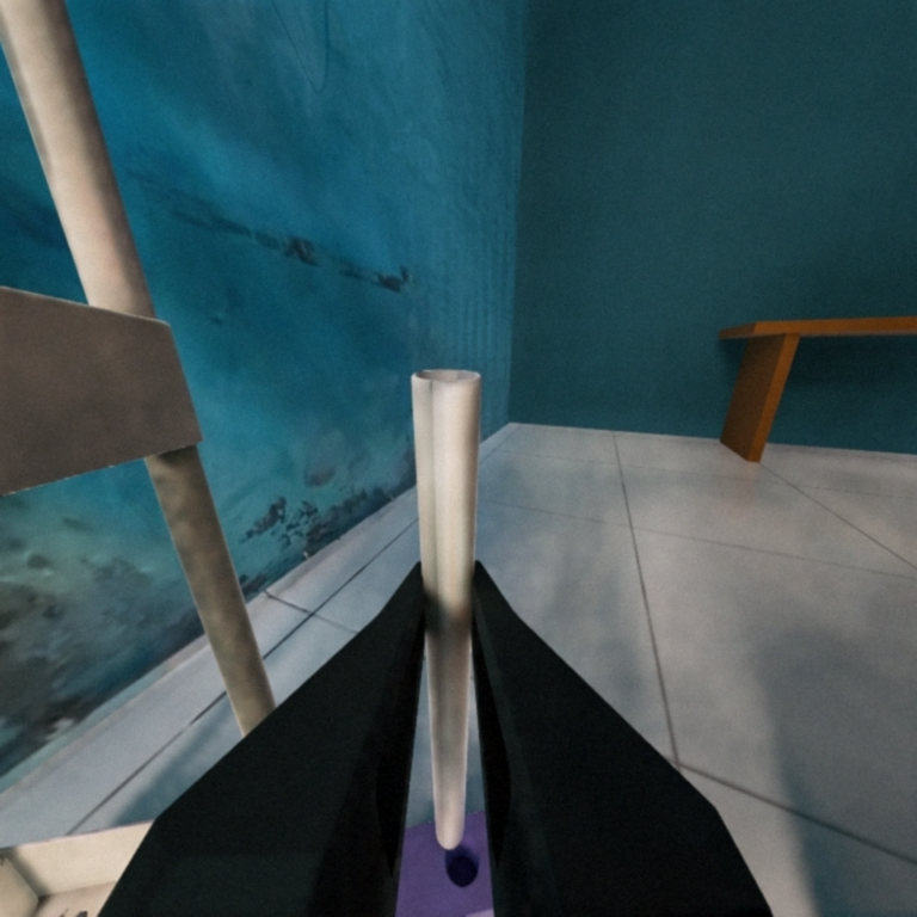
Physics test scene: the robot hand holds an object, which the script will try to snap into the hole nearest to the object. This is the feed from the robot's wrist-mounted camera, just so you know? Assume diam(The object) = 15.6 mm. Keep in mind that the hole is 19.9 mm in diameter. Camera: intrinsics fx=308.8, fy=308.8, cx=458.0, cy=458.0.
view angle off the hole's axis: 19°
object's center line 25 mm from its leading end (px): (449, 808)
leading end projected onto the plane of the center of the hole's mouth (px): (450, 852)
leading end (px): (449, 827)
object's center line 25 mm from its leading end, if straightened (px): (449, 800)

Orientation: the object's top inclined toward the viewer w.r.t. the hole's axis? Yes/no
yes
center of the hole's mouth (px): (462, 858)
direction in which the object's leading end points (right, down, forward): [-0.01, 0.91, 0.42]
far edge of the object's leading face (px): (449, 807)

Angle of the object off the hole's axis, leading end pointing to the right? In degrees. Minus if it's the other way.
-1

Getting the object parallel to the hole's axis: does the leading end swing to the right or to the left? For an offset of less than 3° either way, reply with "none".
none

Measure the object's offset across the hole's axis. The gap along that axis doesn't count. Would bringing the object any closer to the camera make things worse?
No

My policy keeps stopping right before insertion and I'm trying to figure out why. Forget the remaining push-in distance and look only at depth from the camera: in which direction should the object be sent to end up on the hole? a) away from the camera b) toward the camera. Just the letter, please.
b
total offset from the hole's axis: 7.3 mm
